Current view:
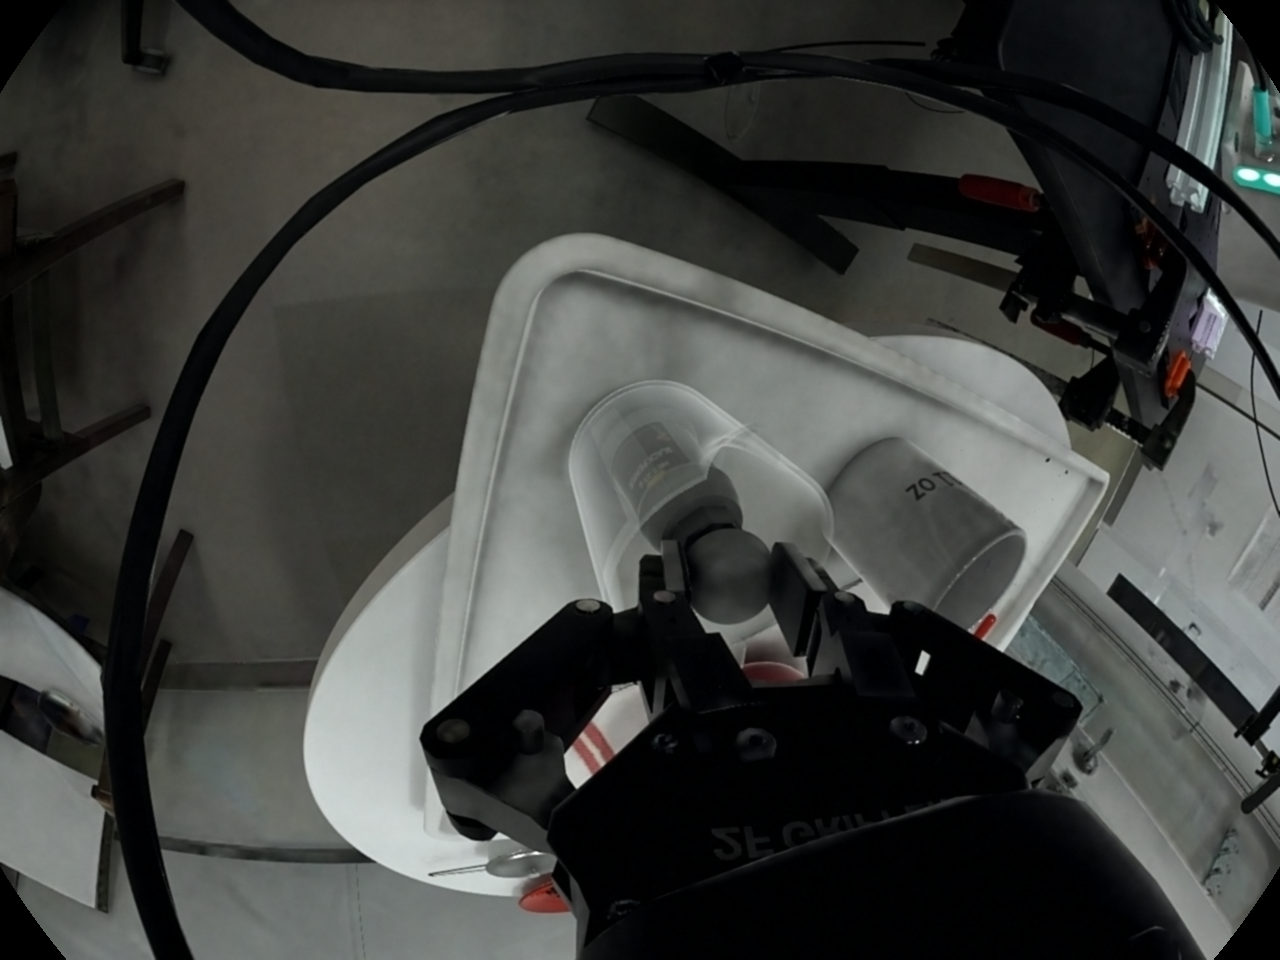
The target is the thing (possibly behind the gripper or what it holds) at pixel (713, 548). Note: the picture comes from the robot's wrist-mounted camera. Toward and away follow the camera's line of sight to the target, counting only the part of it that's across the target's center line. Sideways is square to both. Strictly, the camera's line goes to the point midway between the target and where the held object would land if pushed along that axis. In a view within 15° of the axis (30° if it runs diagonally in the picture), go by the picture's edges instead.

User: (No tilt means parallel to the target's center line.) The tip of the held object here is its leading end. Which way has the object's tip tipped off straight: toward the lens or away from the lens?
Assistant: Away from the lens, by 24°.
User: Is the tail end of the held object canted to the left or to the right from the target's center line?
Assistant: left
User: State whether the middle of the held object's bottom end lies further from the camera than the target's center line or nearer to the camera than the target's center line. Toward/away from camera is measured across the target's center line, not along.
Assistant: further
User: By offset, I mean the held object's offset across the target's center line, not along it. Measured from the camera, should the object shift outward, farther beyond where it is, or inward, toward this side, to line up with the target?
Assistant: Inward
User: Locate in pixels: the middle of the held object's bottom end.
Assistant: (727, 572)
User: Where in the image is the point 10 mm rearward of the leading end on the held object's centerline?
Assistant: (732, 586)
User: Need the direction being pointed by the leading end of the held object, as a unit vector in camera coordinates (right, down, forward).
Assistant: [0.00, -0.27, 0.96]
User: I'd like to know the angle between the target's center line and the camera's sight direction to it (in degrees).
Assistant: 48°
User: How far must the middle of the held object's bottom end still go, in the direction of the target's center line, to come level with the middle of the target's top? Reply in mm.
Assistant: 10.5 mm
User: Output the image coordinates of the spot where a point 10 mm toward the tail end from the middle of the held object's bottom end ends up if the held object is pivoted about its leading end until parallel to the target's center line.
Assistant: (740, 593)
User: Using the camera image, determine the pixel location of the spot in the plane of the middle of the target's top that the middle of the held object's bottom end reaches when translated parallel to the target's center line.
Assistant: (713, 553)
